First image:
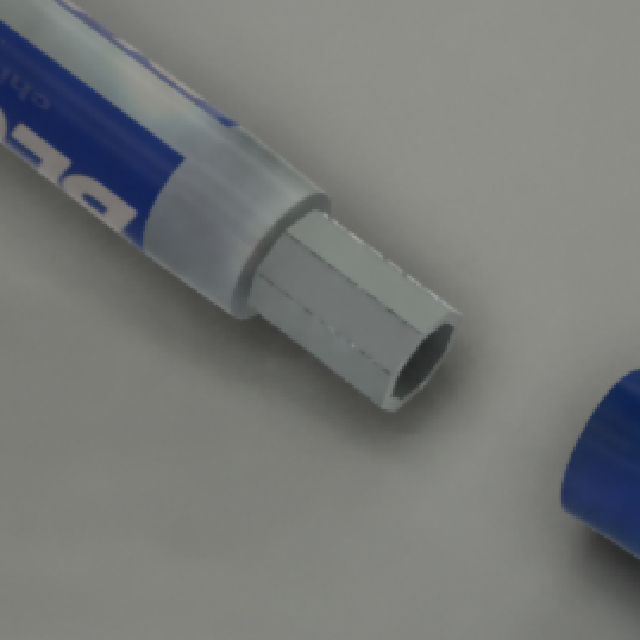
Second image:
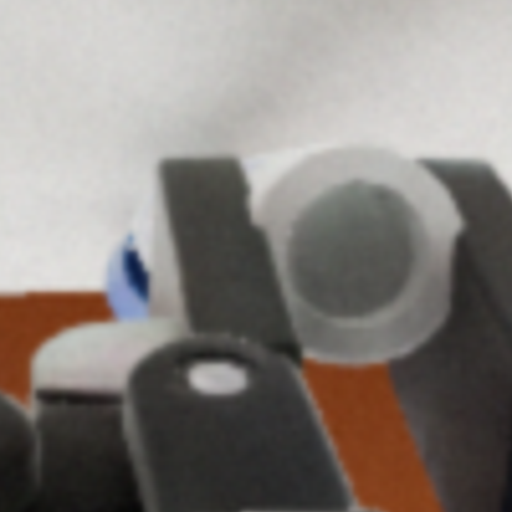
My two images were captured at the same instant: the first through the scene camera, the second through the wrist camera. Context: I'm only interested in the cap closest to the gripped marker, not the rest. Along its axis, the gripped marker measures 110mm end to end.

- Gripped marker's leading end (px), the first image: (423, 361)
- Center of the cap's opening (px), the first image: (606, 441)
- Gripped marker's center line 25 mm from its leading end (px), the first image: (238, 223)
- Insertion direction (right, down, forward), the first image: [0.78, 0.41, -0.47]
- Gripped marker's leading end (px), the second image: (178, 228)
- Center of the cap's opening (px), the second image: (176, 260)
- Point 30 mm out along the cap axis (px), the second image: (195, 228)
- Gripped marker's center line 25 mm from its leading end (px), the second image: (204, 232)
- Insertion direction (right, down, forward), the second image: [0.01, 0.14, 0.99]
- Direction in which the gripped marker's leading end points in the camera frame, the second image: [-0.04, -0.03, 1.00]
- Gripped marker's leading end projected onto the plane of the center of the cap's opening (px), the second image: (166, 251)
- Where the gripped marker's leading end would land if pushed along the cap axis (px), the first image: (598, 460)
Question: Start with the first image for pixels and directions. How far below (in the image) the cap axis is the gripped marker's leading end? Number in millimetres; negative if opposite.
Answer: 2.0
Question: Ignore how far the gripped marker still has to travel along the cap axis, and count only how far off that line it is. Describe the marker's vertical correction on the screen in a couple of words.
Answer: Move it up
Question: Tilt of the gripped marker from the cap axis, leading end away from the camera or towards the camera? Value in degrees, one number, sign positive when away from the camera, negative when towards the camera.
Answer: 8
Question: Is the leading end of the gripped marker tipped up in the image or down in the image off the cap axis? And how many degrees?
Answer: 7 deg down
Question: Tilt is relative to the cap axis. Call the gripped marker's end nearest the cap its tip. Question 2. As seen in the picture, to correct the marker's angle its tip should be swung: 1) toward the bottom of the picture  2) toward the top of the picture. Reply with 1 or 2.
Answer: 2
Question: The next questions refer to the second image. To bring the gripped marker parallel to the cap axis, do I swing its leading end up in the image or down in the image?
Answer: Down
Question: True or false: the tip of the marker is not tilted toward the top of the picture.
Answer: False
